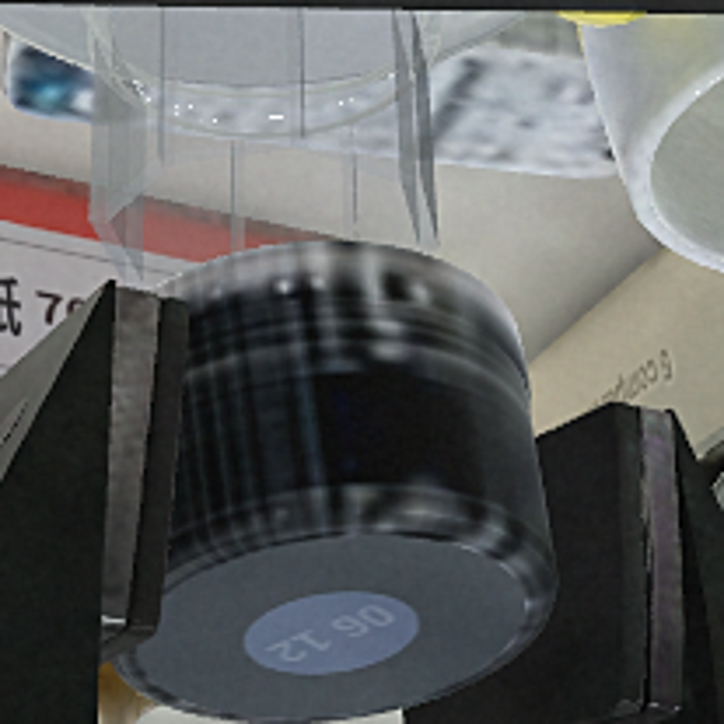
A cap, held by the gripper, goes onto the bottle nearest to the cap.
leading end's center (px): (295, 377)
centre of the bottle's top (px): (264, 236)
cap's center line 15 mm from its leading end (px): (320, 563)
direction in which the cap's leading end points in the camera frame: [-0.09, -0.82, 0.57]
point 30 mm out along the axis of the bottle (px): (273, 616)
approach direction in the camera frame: [0.00, -0.89, 0.46]
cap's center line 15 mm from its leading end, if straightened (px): (300, 576)
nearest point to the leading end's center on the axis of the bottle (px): (268, 390)
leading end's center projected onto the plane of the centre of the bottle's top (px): (290, 222)

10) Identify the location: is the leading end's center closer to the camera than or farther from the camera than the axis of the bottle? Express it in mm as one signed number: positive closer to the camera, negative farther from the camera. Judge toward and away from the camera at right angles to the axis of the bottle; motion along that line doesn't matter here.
1.9

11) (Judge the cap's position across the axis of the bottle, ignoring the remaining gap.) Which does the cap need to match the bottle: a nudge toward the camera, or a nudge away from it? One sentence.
It needs a nudge away from the camera.

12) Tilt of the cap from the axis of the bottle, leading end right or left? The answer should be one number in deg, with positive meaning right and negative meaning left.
-5

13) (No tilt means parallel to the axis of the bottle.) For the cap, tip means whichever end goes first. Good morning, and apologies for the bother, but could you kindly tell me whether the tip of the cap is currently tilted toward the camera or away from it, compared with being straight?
Away

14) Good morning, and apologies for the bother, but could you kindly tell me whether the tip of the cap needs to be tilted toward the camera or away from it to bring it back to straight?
Toward
